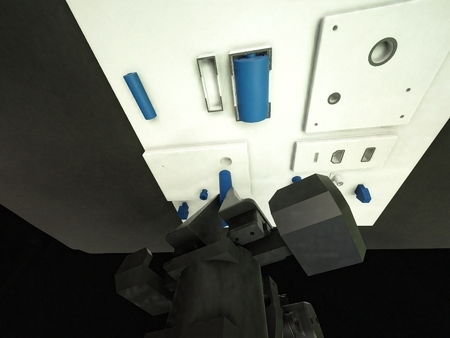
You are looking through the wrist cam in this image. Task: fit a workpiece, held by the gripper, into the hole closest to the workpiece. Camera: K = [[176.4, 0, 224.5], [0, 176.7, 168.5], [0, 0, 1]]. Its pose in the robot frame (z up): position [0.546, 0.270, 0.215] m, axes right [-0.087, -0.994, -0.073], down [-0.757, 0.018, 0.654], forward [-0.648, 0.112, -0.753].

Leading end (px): x=224, y=174
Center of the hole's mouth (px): x=225, y=161
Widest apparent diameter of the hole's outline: 12 px
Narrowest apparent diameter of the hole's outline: 9 px
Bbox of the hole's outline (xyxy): [220, 157, 231, 166]
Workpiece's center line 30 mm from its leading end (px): x=226, y=190
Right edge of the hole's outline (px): x=231, y=162
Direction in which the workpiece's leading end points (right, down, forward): [-0.06, -0.64, 0.76]
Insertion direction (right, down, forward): [0.07, -0.65, 0.75]
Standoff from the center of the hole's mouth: 21 mm
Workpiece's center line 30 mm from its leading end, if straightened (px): x=223, y=190
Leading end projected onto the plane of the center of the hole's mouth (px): x=225, y=164
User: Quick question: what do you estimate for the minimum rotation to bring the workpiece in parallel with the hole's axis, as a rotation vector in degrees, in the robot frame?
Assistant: [-8, 0, 0]
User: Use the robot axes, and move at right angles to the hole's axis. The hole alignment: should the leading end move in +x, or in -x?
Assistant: +x
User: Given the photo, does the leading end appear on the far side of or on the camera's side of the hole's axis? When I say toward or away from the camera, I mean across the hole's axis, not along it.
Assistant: Far side
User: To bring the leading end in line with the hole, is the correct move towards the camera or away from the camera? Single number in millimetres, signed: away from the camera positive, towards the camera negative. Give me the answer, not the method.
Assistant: -5
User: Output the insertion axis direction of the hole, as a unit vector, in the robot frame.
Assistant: [0.00, 0.00, -1.00]
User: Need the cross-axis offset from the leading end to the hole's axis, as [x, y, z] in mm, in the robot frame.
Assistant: [4.7, -0.4, 0.0]
